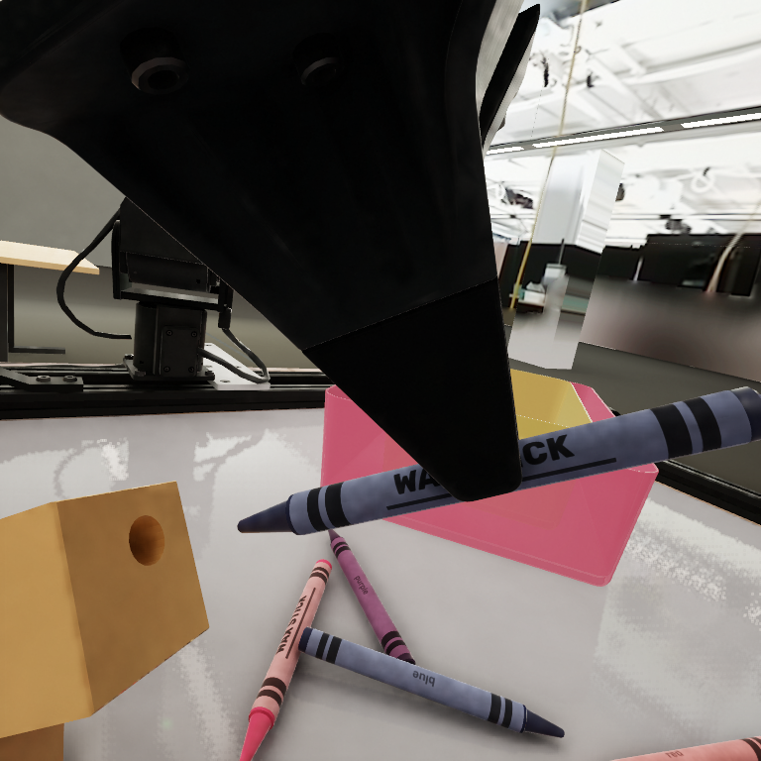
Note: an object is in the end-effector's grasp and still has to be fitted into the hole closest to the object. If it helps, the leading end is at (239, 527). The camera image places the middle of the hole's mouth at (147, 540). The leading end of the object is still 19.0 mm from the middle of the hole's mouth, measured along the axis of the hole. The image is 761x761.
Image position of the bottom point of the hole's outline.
(152, 565)
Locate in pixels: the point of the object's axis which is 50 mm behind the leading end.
(476, 474)
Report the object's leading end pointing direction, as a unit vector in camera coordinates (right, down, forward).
[-0.92, 0.28, 0.29]
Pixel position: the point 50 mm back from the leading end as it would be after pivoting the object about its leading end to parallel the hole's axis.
(474, 456)
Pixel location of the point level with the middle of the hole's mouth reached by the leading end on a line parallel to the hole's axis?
(161, 550)
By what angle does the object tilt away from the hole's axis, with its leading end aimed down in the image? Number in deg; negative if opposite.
-3.3
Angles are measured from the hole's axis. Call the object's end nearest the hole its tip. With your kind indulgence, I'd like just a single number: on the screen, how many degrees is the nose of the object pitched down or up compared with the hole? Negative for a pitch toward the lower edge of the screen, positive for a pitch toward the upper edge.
+3.3°
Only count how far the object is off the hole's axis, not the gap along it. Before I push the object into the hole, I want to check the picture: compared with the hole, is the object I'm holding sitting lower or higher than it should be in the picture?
lower
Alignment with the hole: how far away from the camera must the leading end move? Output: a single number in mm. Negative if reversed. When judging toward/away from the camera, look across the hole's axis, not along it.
-3.3
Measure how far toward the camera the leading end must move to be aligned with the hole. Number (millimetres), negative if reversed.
3.3
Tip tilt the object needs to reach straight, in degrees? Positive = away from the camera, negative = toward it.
-6.6°
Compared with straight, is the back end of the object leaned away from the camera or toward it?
Toward the camera
